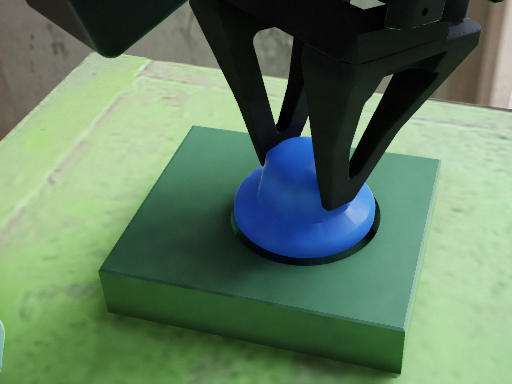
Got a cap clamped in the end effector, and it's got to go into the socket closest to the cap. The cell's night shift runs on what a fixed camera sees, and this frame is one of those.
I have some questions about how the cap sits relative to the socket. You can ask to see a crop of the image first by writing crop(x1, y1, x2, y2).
crop(180, 90, 440, 350)
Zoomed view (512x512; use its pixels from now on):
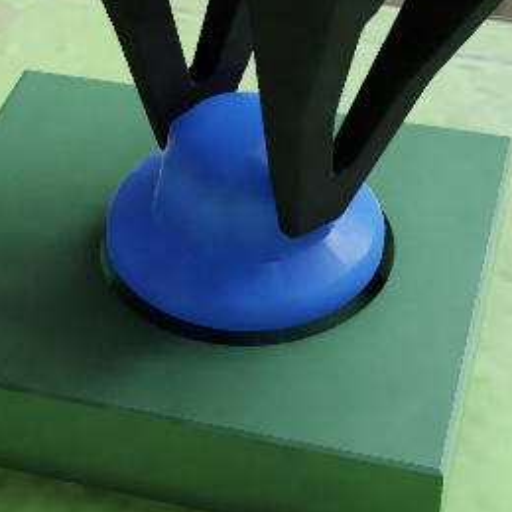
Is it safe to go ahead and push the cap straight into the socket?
Yes. It's lined up and straight, so guide it straight in.
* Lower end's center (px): [244, 232]
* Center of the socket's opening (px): [246, 242]
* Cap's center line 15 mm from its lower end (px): [246, 175]
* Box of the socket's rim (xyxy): [100, 153, 393, 346]
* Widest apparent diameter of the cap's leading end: 276 px
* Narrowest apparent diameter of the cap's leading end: 184 px
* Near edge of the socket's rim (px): [247, 346]
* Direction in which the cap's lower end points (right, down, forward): [0.02, 0.76, 0.65]
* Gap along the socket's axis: 2.7 mm
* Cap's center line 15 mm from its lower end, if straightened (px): [243, 174]
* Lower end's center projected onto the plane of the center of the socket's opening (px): [244, 242]
